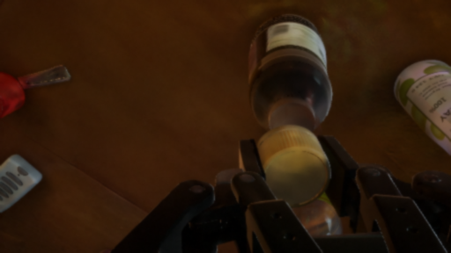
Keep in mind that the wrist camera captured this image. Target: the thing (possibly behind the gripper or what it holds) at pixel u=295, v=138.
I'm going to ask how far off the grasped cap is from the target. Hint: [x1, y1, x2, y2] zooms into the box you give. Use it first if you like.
[240, 80, 360, 200]
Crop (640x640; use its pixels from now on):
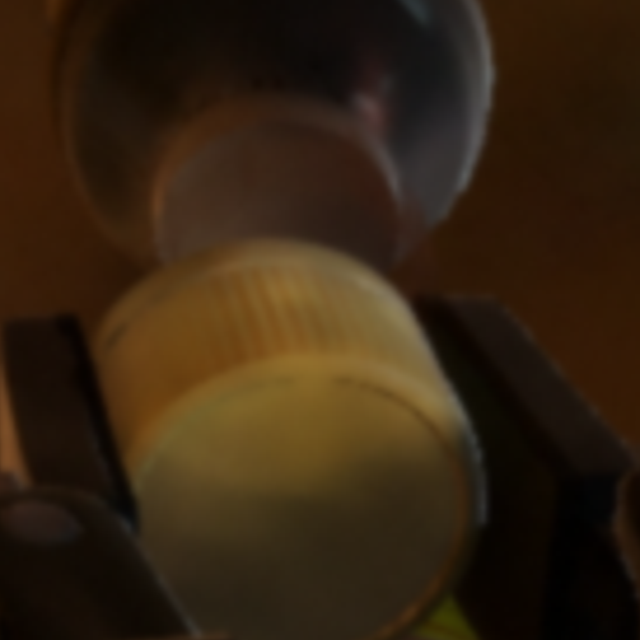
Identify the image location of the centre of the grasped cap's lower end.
(249, 404)
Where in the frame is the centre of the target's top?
(294, 312)
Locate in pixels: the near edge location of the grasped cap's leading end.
(235, 239)
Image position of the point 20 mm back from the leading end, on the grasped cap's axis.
(294, 530)
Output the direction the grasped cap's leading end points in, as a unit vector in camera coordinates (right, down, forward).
[-0.02, -0.44, 0.90]
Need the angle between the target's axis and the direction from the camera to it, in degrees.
28°
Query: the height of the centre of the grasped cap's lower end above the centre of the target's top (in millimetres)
14 mm
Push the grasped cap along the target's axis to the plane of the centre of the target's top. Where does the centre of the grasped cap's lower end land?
(245, 329)
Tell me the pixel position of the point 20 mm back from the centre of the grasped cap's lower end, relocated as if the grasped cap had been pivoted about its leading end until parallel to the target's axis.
(257, 530)
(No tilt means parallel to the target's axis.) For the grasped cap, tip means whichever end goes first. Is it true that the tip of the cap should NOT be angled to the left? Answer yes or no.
yes
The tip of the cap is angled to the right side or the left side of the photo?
It is angled to the left side.
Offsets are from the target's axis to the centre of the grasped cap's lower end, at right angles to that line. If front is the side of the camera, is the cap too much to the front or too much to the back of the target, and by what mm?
Too much to the back, 1 mm.
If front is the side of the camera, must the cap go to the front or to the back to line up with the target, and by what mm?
To the front, 1 mm.
